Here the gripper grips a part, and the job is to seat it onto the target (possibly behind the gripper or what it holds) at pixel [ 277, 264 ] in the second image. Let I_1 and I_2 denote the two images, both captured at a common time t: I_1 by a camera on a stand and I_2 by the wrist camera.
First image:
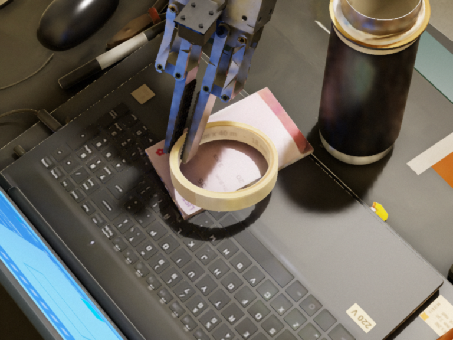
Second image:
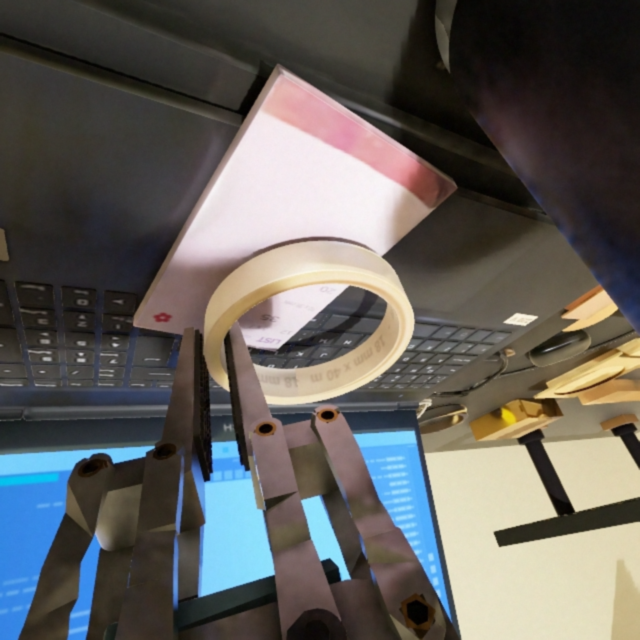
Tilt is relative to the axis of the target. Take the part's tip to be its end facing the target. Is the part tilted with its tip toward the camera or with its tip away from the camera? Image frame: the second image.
It's tilted 11° with its tip away from the camera.
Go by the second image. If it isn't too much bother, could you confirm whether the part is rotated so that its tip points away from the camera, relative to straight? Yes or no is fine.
Yes
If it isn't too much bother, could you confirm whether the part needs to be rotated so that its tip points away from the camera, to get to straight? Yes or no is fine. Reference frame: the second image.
No
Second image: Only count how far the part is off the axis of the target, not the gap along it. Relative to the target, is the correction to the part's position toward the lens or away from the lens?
Toward the lens
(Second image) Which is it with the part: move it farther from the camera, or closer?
Move it closer to the camera, 29.7 mm.
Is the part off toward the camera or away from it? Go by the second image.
away
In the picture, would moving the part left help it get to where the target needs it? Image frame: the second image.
Yes
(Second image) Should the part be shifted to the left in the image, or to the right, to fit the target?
It should be shifted to the left.
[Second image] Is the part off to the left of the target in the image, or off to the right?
It's off to the right.
